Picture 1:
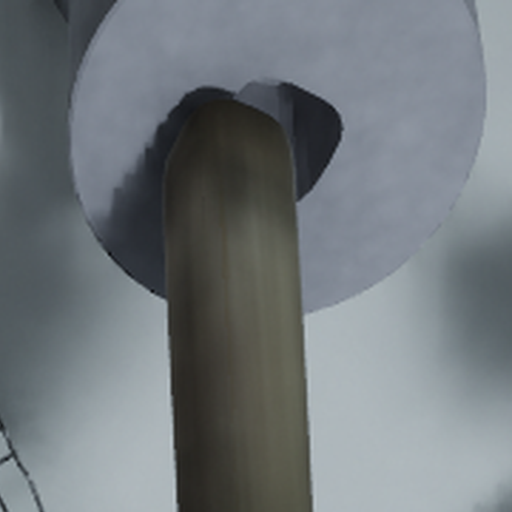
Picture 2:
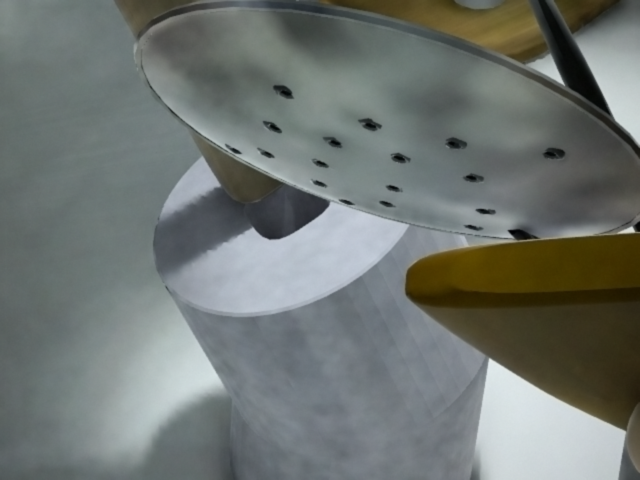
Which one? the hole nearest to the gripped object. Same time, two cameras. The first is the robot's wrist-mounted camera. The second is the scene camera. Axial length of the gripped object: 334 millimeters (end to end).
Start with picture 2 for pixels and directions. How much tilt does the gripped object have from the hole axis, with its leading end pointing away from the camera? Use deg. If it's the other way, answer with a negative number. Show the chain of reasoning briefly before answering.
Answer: If it were straight, the gripped object would be seen about 51° from end-on
It's seen about 50° from end-on
Its rear end leans 51 - 50 = 1° towards the camera, so its leading end points away from the camera
Answer: 1

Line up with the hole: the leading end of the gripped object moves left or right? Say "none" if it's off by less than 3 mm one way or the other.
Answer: none

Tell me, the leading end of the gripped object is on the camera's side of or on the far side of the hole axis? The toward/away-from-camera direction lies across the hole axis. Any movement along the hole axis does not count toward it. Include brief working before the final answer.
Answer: Picture 2: leading end at (262, 177), hole at (287, 203)
Picture 1: leading end at (226, 146), hole at (274, 144)
Let g be the gap along the axis, d the offset away from picture 2's camera, and s the offset to the right in picture 2
s ≈ -2.4 mm
In picture 2 it looks 8.1 mm out along the axis: 0.77 g + 0.64 d = 8.1
In picture 1 it looks -0.8 mm out along the axis: 0.58 g - 0.55 d - 0.6 s = -0.8
Solving: g = 3.8 mm, d = 8.1 mm
Answer: far side

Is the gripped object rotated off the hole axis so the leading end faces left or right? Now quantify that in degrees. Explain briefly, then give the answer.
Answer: Leading end at (262, 177)
50 mm back along its center line: (176, 25)
If it were straight, that would be at (179, 22)
The difference has a component of 4.2 px left
At about 4.53 px/mm, that's 4.2 / 4.53 = 0.9 mm
Its rear end leans asin(0.9 / 50) = 1° that way, so its leading end points right
Answer: 1 degree right

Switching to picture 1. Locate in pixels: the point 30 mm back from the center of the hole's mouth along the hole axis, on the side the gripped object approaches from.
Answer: (282, 275)

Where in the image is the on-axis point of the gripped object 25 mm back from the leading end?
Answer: (231, 259)

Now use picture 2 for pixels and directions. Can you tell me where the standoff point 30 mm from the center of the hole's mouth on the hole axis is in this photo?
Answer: (239, 112)

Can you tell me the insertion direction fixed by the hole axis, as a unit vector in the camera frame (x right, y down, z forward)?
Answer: [0.35, 0.67, 0.65]

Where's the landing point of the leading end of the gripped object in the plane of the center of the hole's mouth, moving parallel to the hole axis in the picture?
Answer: (267, 189)

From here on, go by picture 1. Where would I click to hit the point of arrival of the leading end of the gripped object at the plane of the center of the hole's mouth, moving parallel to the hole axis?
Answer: (225, 130)
